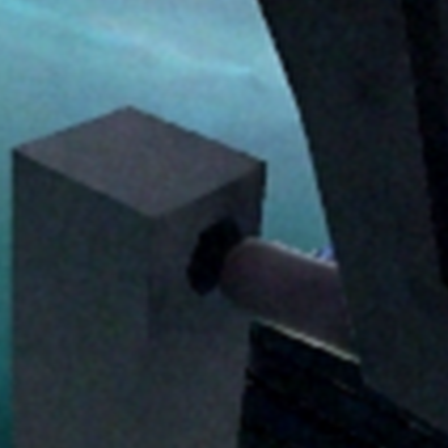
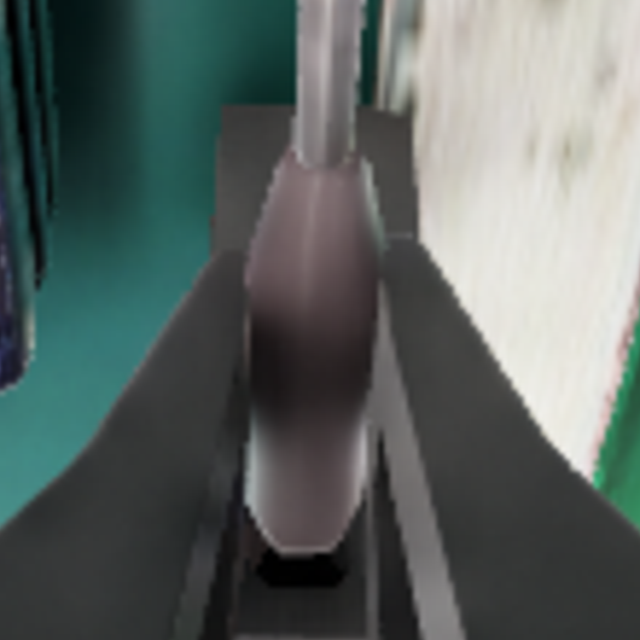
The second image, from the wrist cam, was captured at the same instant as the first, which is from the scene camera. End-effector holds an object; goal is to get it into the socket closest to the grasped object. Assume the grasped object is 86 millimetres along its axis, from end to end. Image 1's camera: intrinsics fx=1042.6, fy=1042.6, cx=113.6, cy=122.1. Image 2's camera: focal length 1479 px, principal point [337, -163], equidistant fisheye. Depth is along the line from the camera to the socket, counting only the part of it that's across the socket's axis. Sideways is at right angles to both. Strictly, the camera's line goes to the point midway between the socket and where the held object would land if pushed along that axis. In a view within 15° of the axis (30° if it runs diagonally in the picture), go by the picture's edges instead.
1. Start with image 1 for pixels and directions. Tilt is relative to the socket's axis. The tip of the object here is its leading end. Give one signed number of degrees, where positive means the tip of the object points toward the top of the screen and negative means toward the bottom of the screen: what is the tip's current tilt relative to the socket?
-5
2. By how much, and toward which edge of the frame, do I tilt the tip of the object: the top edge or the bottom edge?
5° toward the top edge
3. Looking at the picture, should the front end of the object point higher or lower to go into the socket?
higher
